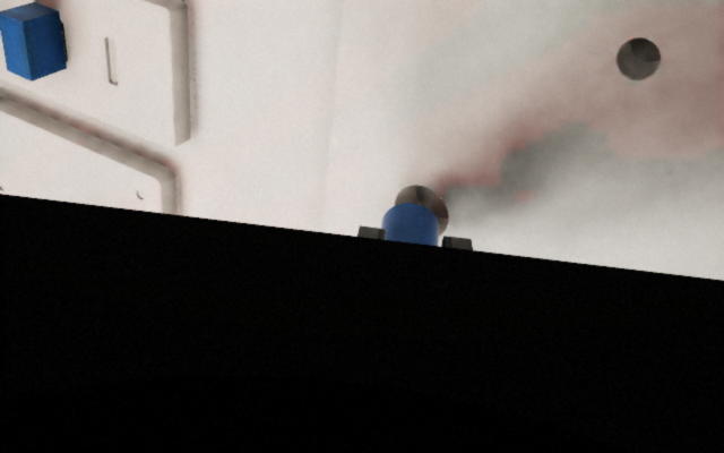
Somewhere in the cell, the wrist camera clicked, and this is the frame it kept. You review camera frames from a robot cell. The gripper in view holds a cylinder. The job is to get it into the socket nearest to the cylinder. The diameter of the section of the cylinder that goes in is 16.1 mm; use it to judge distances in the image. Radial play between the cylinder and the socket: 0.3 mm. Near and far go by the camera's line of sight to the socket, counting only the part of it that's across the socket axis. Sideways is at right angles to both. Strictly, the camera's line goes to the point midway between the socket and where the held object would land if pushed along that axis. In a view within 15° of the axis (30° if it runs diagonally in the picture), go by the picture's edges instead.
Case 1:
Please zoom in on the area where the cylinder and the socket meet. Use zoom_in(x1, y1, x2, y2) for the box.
zoom_in(360, 160, 490, 290)
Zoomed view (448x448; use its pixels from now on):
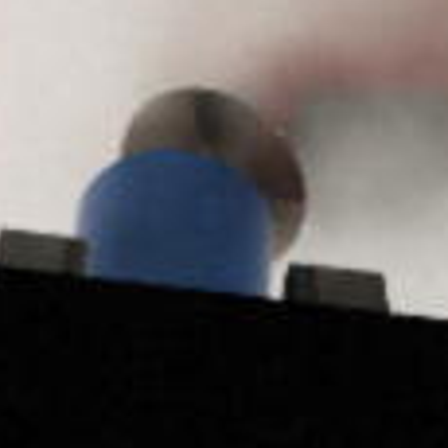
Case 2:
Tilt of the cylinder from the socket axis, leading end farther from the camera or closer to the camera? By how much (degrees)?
6 degrees farther
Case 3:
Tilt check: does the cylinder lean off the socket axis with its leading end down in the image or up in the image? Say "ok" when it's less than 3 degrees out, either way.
up
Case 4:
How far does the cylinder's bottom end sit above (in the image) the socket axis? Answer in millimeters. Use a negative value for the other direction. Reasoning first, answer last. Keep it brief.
Leading end at [174, 223], socket at [210, 182]
Gap along the axis ≈ 7.0 mm
Pushed straight in, it lands at [211, 186]
Its miss has a component of 3.8 px down in the image
Scale that way ≈ 12.11 px/mm
Offset = 3.8 / 12.11 = 0.3 mm
Answer: -0.3
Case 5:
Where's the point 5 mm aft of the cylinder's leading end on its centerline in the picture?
[170, 263]
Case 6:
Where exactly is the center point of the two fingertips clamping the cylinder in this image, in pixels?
[171, 408]
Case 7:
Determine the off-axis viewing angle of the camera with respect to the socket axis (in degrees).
38
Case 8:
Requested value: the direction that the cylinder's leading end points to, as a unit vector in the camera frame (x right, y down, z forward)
[0.11, -0.64, 0.76]
